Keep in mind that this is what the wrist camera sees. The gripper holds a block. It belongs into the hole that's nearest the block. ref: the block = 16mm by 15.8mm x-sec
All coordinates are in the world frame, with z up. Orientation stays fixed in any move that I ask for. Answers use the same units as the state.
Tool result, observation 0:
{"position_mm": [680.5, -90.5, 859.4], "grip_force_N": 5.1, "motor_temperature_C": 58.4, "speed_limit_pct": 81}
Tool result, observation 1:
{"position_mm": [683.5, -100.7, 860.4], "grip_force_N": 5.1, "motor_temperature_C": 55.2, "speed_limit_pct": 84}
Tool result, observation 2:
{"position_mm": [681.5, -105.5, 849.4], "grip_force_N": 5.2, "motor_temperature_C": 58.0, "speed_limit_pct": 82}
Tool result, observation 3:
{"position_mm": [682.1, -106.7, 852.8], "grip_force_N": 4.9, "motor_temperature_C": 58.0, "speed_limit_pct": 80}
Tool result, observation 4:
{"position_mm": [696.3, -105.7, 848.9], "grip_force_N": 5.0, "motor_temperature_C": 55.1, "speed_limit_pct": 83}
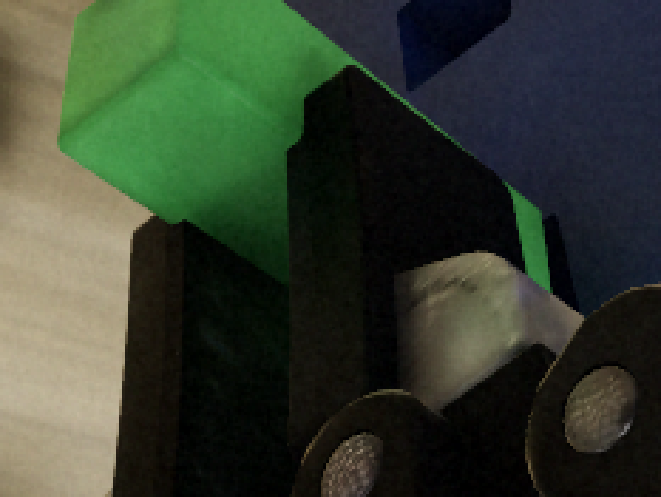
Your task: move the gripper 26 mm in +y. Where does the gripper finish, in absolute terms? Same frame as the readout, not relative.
[696.3, -79.7, 848.9]

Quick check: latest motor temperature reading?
55.1 C
